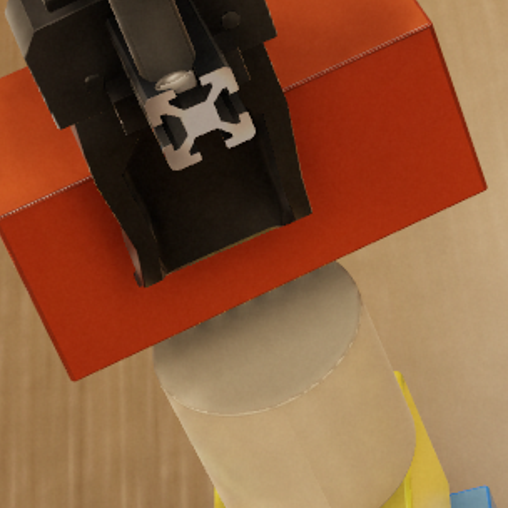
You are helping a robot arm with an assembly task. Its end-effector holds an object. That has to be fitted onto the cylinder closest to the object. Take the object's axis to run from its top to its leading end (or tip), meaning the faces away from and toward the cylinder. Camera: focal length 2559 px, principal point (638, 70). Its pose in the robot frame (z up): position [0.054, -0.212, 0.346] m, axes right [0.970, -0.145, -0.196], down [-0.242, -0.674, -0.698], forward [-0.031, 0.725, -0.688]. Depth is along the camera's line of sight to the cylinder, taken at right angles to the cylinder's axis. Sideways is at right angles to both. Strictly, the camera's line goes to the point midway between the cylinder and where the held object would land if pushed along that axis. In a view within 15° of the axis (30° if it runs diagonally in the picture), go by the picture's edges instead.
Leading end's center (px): (252, 224)
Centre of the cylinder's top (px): (255, 327)
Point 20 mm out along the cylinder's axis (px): (210, 231)
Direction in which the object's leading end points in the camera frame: [0.21, 0.76, 0.62]
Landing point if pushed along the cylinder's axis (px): (272, 267)
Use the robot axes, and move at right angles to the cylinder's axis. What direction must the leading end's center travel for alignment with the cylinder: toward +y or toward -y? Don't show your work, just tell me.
-y
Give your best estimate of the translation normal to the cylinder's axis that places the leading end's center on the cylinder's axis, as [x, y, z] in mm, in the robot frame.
[-2.8, -10.3, 0.0]
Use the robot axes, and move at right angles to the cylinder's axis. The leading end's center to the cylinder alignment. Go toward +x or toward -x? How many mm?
-x, 3 mm
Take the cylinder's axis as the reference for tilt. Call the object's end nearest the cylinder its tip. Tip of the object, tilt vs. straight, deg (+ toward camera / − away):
5°
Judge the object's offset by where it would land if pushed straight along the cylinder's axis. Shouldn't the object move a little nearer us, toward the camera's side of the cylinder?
Yes
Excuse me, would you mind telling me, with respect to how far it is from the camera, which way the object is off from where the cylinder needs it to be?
Too far from the camera
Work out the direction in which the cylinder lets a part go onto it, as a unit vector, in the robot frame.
[0.00, 0.00, -1.00]
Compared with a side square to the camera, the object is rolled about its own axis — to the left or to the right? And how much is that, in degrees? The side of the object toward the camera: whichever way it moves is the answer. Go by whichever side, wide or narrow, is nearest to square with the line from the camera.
Right, 3°
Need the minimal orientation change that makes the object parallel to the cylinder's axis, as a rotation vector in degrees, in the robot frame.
[6, 0, 0]
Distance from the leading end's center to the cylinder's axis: 11 mm
